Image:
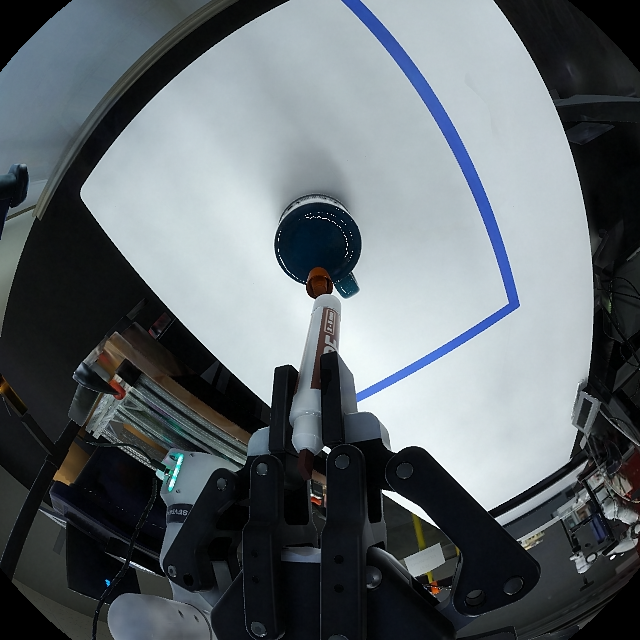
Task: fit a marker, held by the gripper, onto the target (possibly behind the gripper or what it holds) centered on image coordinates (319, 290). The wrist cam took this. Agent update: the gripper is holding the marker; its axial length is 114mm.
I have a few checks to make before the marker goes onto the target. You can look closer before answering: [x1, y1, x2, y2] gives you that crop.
[270, 260, 370, 360]
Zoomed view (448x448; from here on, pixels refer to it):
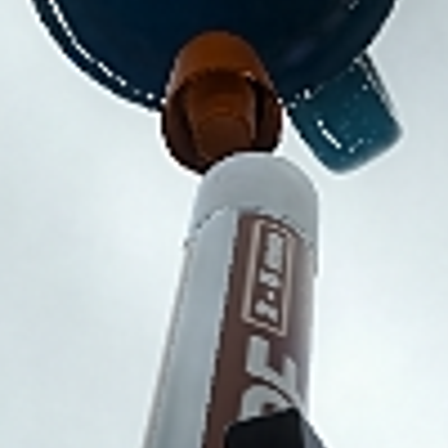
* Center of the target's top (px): (223, 138)
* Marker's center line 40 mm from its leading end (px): (234, 373)
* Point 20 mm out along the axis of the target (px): (229, 196)
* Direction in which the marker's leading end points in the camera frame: [0.09, -0.52, 0.85]
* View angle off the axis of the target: 23 degrees
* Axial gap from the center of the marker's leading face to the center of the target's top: 11 mm
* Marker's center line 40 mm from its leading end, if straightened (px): (279, 361)
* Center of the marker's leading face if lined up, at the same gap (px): (226, 168)
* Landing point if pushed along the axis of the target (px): (252, 176)
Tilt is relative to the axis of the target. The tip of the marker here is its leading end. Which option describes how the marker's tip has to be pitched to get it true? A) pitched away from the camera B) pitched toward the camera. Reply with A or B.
A
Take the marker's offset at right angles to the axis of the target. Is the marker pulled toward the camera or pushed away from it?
pushed
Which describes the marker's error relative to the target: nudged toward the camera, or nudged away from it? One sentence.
It's nudged away from the camera.
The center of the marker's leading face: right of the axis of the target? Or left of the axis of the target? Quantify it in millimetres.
Right, 4 mm
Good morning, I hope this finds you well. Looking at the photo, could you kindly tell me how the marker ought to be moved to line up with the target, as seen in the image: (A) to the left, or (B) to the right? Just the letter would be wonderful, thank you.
A
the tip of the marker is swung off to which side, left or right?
right
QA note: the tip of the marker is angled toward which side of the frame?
Right
